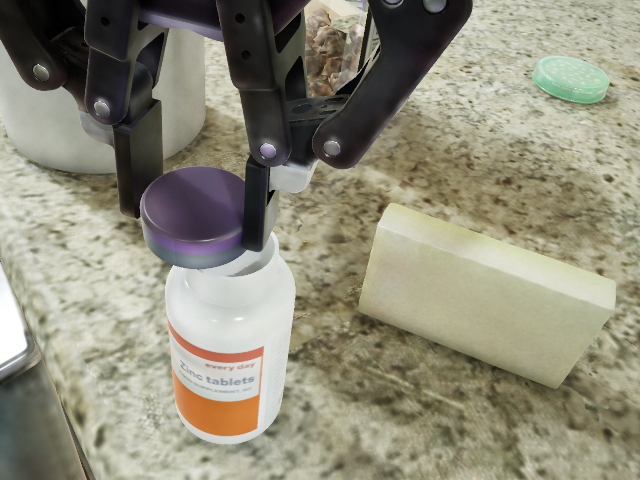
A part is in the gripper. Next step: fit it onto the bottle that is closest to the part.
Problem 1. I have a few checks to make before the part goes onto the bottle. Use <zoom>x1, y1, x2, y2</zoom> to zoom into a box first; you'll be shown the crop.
<zoom>50, 60, 330, 340</zoom>
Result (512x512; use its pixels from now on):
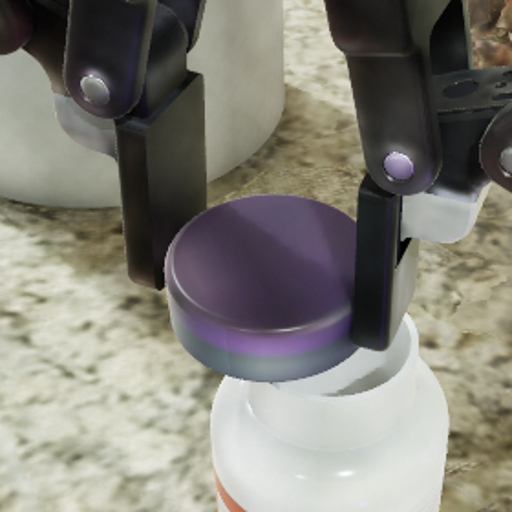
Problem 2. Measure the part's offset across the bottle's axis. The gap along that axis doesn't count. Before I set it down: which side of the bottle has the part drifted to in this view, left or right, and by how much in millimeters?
Left, 11.1 millimeters
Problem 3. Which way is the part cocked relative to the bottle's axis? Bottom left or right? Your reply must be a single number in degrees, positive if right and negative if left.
1
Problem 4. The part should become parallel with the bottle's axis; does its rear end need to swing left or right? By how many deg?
1° right
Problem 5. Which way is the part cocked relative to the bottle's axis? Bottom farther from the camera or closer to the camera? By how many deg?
2° farther
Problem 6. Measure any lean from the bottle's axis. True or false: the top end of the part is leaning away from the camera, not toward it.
False
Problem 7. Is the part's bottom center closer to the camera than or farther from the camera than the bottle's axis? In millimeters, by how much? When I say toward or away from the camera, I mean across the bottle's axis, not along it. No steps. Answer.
4.0 mm farther
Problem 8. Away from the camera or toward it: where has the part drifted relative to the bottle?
Away from it
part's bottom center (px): (275, 308)
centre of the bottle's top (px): (333, 339)
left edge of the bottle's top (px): (244, 340)
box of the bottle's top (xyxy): [244, 282, 418, 402]
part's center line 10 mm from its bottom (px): (273, 270)
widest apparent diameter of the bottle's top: 174 px
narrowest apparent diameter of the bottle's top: 119 px
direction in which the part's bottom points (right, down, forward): [-0.10, 0.69, 0.71]
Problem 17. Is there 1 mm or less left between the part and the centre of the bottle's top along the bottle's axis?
no
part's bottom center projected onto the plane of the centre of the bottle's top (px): (276, 325)
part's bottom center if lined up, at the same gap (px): (333, 322)
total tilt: 3°
